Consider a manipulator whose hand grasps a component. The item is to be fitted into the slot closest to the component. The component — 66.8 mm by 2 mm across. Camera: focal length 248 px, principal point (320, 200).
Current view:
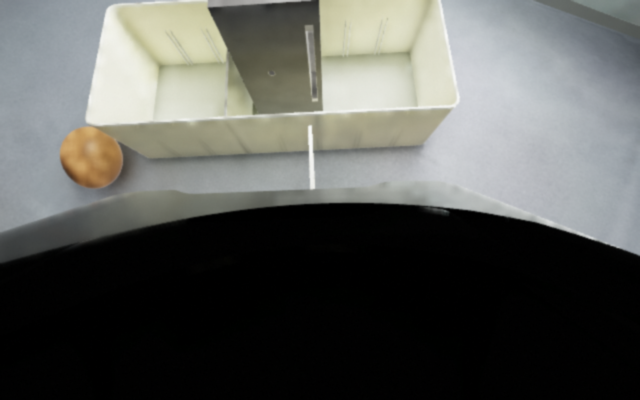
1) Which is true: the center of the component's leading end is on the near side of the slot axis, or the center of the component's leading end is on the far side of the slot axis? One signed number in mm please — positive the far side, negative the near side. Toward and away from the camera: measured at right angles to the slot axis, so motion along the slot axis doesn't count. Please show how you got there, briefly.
Leading end at (311, 153), slot at (312, 70)
Gap along the axis ≈ 69.4 mm
Pushed straight in, it lands at (308, 71)
Its miss has a component of 0.4 px to the far side
Scale that way ≈ 0.94 px/mm
Offset = 0.4 / 0.94 = 0.4 mm
Final answer: +0.4

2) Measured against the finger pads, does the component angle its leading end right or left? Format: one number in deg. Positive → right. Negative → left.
0

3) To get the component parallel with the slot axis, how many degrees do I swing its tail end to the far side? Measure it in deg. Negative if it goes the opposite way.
+5

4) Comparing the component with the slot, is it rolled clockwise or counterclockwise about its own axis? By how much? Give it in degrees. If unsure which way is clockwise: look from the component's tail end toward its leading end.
2 degrees clockwise

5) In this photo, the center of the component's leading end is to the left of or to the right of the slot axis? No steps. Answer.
Left

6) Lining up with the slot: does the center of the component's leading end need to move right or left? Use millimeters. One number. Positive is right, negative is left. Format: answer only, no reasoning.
+3.3
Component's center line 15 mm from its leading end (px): (312, 172)
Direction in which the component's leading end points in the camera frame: [-0.04, -0.95, 0.32]
